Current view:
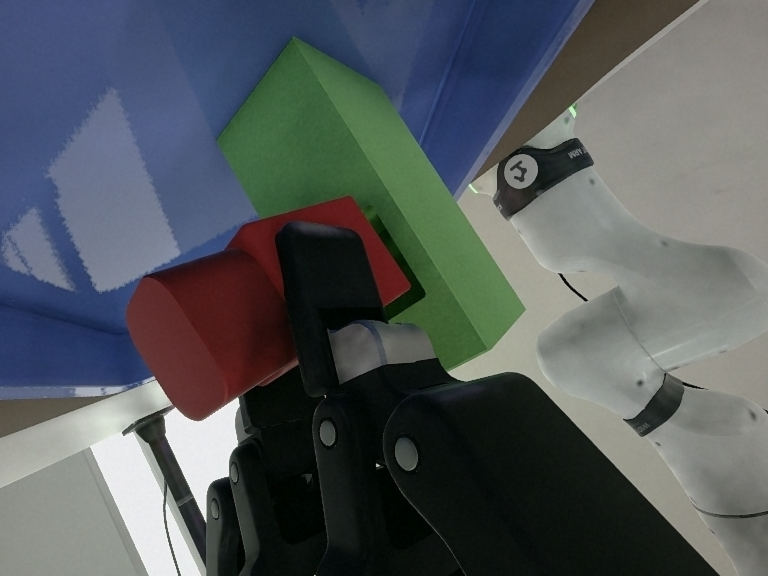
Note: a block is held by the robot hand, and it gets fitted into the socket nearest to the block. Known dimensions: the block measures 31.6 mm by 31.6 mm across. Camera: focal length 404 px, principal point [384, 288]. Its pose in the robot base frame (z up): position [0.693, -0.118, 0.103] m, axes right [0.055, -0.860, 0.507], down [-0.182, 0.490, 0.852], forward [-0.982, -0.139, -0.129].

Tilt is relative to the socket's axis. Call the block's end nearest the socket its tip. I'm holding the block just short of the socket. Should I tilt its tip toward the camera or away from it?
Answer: Away from the camera.
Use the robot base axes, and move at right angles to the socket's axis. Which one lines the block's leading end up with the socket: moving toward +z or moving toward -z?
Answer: +z
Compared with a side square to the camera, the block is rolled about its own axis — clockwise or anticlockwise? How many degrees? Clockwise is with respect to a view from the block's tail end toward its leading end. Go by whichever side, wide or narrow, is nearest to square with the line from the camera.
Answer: Anticlockwise, 10 degrees
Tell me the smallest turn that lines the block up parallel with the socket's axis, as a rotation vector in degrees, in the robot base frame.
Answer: [-4, 5, -11]
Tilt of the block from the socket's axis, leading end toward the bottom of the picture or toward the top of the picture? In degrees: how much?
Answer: Up, 10 degrees
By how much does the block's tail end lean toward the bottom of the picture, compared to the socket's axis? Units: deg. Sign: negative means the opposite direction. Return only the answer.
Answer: 10
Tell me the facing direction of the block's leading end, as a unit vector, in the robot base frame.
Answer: [-0.65, -0.75, -0.11]
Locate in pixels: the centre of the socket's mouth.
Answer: [360, 277]
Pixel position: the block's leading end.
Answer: [349, 266]
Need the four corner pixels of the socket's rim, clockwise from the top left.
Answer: [303, 261], [370, 202], [427, 295], [351, 344]
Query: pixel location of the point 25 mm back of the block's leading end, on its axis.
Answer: [289, 295]
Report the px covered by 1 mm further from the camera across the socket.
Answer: 2.6
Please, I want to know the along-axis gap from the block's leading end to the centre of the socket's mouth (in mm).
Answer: 5.5 mm
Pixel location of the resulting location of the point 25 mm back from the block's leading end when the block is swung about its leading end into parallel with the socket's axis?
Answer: [294, 277]
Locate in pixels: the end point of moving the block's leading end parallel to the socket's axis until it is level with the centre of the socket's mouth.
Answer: [359, 264]
